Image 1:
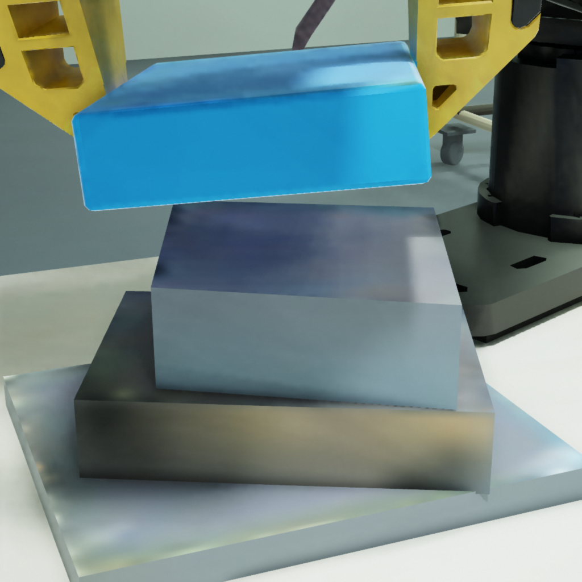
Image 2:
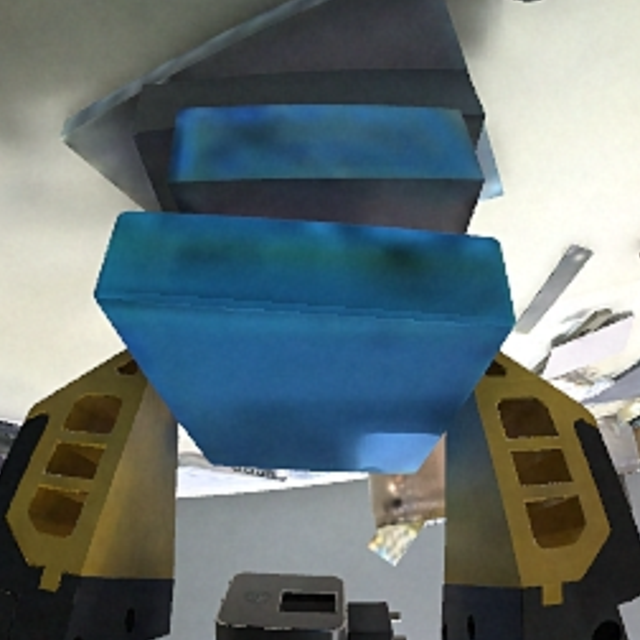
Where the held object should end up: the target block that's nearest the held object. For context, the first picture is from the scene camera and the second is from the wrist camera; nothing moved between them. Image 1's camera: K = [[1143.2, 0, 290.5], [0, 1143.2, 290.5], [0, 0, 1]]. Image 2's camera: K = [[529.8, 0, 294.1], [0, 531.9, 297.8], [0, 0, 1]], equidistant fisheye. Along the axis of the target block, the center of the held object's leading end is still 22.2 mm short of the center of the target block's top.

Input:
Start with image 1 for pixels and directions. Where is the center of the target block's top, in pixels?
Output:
[299, 245]
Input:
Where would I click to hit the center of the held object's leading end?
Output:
[270, 153]
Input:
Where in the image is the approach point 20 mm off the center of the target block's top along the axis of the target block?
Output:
[299, 162]
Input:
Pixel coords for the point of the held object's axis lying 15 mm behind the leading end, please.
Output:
[263, 88]
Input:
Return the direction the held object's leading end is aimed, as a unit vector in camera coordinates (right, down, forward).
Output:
[0.10, 0.95, 0.28]
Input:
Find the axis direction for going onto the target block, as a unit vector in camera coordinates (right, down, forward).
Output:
[0.01, 0.93, 0.36]
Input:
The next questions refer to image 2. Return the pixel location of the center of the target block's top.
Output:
[332, 267]
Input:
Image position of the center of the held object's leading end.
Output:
[311, 347]
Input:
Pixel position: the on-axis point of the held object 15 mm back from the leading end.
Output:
[309, 404]
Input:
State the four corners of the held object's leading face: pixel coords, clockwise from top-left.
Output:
[119, 209], [507, 219], [415, 419], [210, 411]
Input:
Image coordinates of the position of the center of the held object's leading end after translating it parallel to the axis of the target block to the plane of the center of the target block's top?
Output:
[306, 269]
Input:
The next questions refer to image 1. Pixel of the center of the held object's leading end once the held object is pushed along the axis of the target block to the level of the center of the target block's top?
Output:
[271, 245]
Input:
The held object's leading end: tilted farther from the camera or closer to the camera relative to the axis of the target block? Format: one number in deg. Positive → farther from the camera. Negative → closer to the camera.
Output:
-4
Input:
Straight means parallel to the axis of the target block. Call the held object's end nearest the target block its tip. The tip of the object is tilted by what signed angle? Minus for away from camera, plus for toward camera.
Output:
+4°
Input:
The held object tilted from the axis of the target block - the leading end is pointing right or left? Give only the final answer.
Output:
Right
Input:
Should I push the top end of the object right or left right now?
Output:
Right
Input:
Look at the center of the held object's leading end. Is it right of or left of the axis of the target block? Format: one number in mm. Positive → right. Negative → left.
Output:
-6.7
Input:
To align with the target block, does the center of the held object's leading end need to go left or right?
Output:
Right
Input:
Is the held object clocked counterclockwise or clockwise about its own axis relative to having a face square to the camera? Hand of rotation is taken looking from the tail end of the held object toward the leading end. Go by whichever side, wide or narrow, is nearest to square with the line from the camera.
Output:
Clockwise
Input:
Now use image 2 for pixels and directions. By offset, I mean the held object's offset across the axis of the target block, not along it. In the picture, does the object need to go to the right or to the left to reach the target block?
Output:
It needs to go to the right.
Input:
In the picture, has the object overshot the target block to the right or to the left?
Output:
It has overshot to the left.
